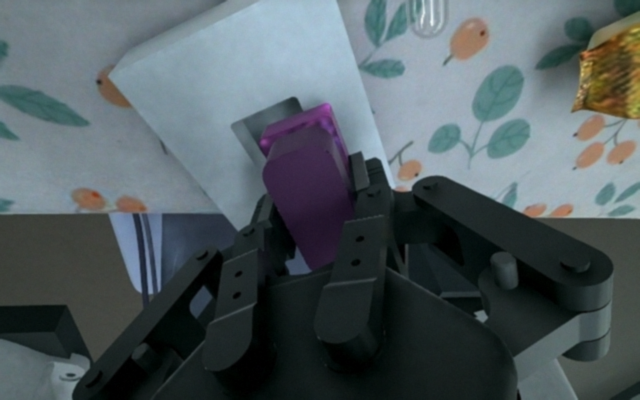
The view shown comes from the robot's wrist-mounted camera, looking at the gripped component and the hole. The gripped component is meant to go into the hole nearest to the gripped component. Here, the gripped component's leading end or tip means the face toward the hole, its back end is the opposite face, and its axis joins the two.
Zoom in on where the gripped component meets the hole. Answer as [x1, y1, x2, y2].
[130, 0, 410, 280]
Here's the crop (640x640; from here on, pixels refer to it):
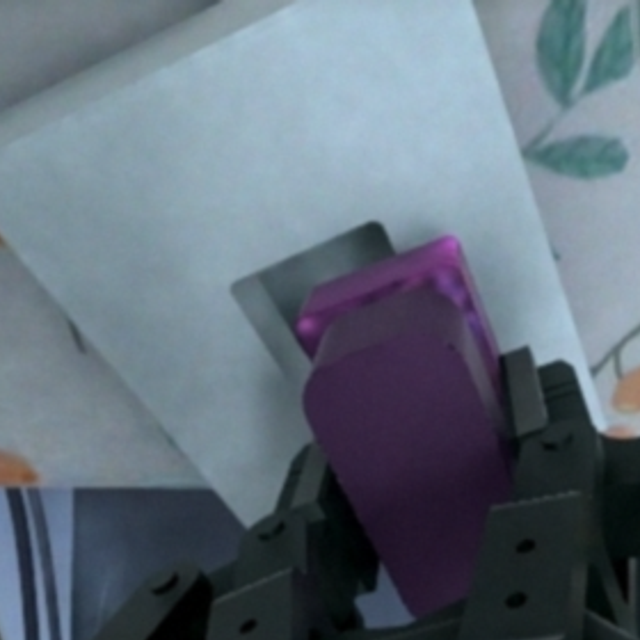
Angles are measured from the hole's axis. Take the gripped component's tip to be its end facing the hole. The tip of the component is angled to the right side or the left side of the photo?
It is angled to the right side.
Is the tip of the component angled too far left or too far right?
Too far right
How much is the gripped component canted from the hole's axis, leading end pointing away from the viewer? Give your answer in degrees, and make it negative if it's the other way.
12
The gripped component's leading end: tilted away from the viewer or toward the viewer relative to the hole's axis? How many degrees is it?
away, 12 degrees
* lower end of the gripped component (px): [436, 395]
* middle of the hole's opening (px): [368, 371]
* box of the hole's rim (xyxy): [225, 217, 484, 490]
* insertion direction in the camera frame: [-0.15, -0.65, 0.75]
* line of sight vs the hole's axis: 35 degrees
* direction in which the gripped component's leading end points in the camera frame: [0.02, -0.51, 0.86]
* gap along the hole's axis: 15 mm
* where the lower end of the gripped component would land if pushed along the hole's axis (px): [427, 358]
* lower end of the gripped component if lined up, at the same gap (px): [373, 409]
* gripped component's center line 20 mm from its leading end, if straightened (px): [451, 454]
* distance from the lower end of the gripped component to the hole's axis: 14 mm
